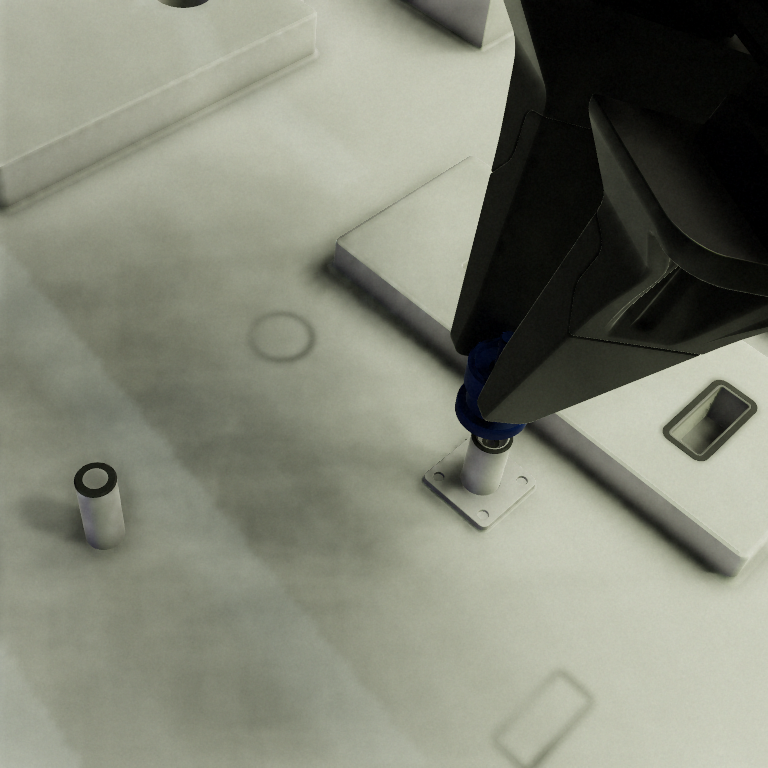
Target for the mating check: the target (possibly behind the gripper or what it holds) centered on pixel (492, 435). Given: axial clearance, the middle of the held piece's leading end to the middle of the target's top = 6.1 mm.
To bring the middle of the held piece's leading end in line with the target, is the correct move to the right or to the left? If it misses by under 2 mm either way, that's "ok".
ok
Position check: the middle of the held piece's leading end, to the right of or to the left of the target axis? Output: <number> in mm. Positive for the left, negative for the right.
1
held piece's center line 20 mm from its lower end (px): [508, 343]
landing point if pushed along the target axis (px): [486, 430]
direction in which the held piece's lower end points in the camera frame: [-0.08, 0.63, 0.77]
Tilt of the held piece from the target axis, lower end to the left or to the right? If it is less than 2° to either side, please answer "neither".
neither
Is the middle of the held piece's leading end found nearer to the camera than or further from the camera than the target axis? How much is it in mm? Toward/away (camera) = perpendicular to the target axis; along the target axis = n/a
further, 1 mm
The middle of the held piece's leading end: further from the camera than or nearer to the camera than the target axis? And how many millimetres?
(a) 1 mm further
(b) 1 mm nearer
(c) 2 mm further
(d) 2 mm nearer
a
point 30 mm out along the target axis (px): [520, 334]
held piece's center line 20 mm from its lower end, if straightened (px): [509, 344]
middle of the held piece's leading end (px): [491, 411]
